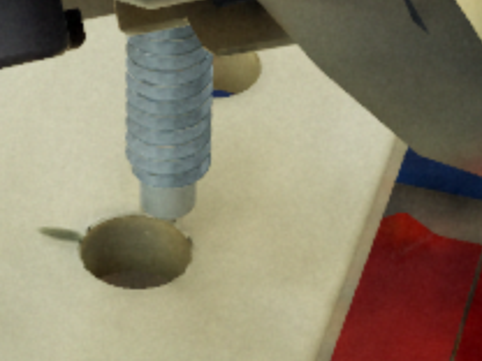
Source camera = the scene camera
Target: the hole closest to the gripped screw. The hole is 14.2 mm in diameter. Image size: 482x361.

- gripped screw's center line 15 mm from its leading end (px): (168, 114)
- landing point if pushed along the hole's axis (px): (167, 220)
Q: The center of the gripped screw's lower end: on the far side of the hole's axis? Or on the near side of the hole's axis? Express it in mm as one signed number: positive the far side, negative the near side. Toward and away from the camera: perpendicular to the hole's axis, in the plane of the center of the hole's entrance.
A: +6.1
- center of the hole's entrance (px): (135, 250)
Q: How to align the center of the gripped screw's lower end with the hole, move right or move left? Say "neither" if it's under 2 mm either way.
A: left
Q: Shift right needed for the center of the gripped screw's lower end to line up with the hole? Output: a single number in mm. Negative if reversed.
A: -3.9
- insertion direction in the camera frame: [-0.01, 0.76, 0.64]
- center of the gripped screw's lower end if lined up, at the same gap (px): (136, 233)
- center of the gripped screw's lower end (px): (167, 203)
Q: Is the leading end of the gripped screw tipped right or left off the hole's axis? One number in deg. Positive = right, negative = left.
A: +1
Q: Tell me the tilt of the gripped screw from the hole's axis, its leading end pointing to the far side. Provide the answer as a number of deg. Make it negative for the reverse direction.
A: 0
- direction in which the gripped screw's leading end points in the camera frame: [0.01, 0.77, 0.64]
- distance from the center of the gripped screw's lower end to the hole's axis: 7.2 mm
